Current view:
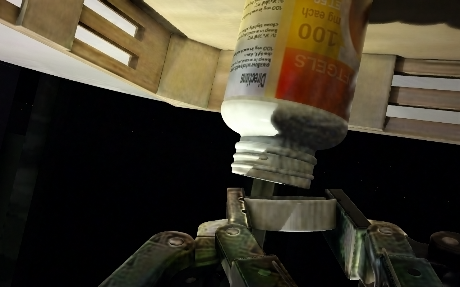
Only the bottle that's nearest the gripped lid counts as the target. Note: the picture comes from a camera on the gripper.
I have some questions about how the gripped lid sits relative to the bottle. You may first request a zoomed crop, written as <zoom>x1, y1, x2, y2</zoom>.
<zoom>140, 57, 370, 287</zoom>
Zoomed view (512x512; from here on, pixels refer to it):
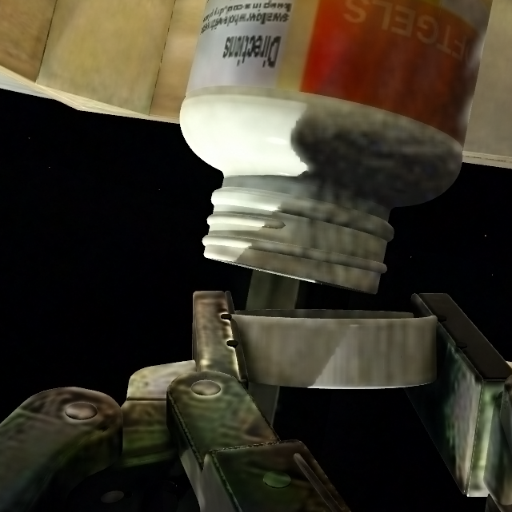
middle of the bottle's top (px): [288, 275]
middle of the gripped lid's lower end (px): [327, 313]
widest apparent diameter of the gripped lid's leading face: 214 px
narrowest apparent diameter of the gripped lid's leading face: 10 px
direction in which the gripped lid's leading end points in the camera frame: [0.01, -1.00, 0.10]
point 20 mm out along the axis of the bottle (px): [267, 375]
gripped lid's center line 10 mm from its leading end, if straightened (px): [316, 365]
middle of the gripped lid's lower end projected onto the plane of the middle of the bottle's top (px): [333, 284]

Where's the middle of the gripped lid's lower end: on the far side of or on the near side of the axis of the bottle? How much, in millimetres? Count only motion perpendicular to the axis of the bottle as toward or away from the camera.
Can't tell exactly from this view: probably between 10 mm to the near side and 15 mm to the far side. A closer look or another angle would help.
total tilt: 12°
